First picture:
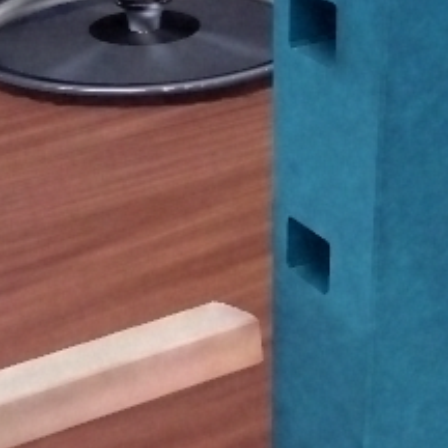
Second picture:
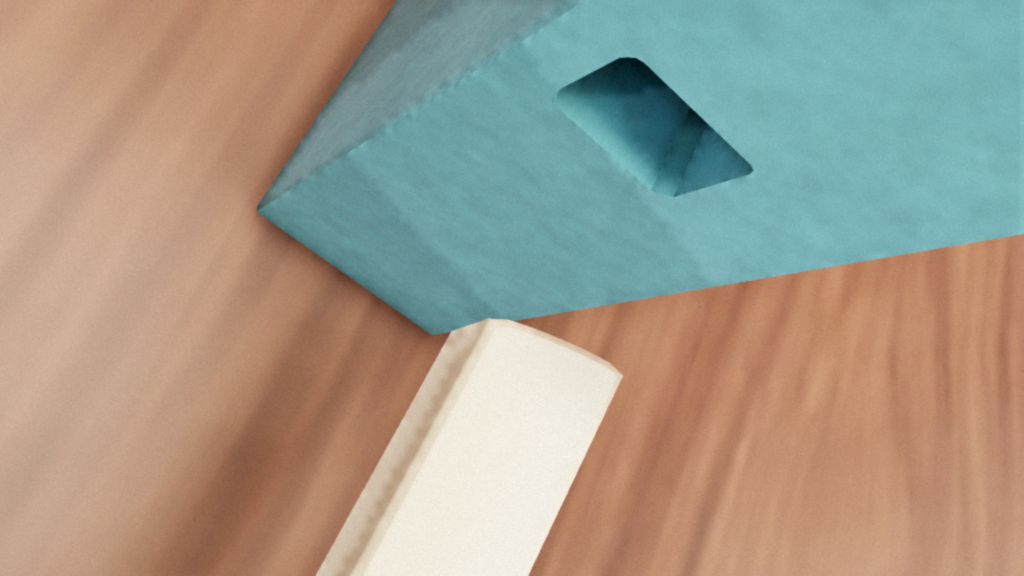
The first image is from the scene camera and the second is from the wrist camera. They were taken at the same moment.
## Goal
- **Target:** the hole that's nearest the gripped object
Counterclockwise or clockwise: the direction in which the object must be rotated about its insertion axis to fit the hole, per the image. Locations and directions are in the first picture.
clockwise
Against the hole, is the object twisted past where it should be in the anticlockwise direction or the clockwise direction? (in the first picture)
anticlockwise
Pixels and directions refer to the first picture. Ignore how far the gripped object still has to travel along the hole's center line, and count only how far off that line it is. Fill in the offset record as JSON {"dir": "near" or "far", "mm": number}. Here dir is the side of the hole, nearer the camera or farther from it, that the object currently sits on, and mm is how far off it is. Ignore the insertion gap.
{"dir": "far", "mm": 1}
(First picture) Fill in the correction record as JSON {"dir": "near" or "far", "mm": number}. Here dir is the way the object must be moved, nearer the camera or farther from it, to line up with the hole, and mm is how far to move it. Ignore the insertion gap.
{"dir": "near", "mm": 1}
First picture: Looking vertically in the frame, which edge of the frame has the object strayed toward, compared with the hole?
The bottom edge
